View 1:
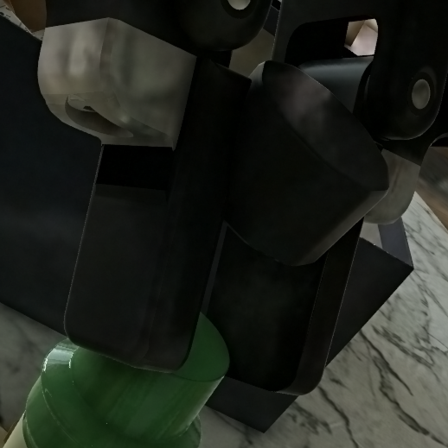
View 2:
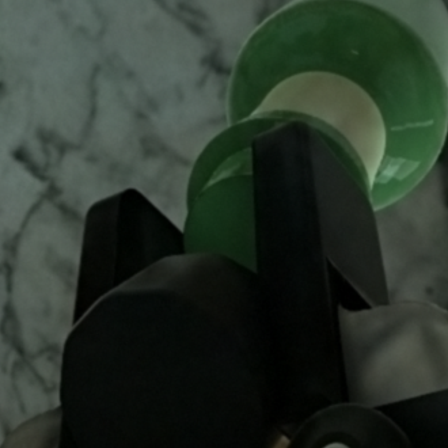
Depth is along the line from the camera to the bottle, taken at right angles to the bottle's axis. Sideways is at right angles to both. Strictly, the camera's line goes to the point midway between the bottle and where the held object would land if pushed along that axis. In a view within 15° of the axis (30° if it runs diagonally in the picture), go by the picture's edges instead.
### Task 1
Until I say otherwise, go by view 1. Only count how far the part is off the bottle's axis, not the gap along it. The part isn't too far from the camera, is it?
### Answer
Yes, it is.
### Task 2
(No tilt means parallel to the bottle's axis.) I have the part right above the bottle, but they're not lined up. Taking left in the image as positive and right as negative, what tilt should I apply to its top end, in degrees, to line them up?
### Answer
8°
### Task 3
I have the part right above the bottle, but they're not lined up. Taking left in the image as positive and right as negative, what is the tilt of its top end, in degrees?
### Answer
-8°
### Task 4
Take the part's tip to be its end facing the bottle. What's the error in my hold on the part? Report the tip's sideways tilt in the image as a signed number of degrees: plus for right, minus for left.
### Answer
-8°
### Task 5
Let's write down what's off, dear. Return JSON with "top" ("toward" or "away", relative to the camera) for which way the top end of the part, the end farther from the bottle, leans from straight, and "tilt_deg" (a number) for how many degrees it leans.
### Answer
{"top": "toward", "tilt_deg": 3}
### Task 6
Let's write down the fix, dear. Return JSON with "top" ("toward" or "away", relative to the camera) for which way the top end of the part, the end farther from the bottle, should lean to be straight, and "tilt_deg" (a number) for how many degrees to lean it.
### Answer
{"top": "away", "tilt_deg": 3}
